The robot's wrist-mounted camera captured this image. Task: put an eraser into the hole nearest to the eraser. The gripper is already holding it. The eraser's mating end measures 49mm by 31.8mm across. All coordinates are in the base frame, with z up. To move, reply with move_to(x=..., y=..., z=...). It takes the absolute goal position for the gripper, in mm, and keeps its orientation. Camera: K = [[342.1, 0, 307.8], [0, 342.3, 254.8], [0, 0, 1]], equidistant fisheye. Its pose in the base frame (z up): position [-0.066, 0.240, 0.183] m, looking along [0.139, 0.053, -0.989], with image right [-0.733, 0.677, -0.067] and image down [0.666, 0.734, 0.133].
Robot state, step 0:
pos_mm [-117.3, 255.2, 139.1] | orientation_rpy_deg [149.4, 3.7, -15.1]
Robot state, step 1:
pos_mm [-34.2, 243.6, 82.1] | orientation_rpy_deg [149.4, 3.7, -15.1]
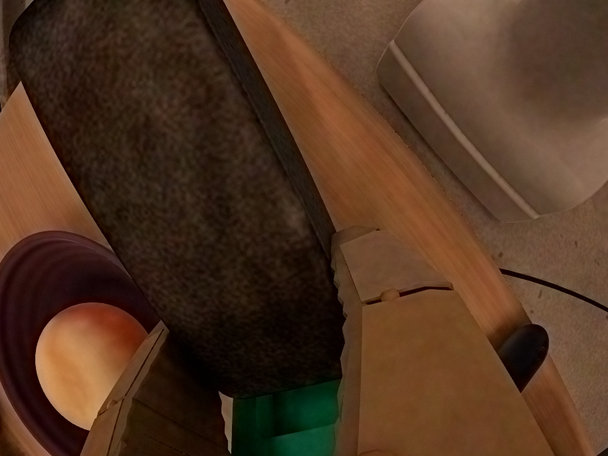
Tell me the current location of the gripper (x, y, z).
[-34.2, 243.6, 82.1]
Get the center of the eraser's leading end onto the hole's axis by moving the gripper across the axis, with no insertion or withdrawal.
move_to(x=-34.4, y=244.4, z=83.3)
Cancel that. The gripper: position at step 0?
[-117.3, 255.2, 139.1]
